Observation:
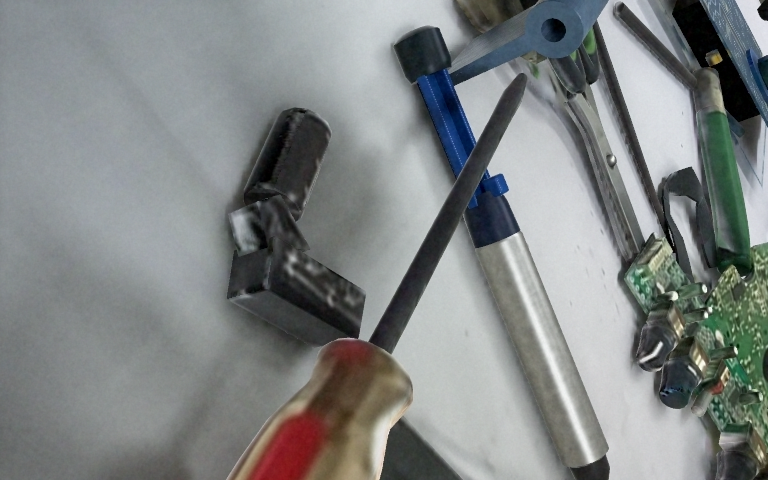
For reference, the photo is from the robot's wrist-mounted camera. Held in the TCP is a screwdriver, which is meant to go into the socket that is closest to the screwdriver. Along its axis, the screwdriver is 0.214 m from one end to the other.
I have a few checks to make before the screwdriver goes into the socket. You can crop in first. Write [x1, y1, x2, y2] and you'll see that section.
[460, 0, 600, 140]
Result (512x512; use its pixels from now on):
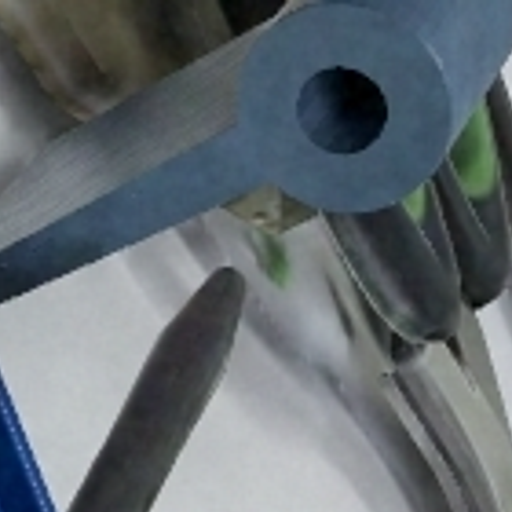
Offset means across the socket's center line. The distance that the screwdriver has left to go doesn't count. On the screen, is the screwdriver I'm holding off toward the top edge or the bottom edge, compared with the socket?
bottom
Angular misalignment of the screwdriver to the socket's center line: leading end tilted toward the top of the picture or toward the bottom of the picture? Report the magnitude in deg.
Up, 4°
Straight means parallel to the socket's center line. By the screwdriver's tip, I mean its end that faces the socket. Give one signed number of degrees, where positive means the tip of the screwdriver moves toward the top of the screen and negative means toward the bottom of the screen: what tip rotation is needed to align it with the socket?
-4
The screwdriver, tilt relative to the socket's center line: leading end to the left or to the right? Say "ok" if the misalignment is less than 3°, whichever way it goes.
ok
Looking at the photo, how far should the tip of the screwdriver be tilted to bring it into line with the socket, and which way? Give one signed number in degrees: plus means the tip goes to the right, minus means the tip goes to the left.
2°
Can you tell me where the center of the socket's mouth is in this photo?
(341, 110)
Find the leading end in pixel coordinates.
(229, 282)
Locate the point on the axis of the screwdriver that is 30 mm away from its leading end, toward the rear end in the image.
(124, 468)
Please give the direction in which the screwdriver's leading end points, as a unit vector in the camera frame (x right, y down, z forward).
[0.39, -0.63, 0.67]
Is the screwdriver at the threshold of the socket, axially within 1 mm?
No
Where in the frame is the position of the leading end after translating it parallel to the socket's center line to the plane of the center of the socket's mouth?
(289, 198)
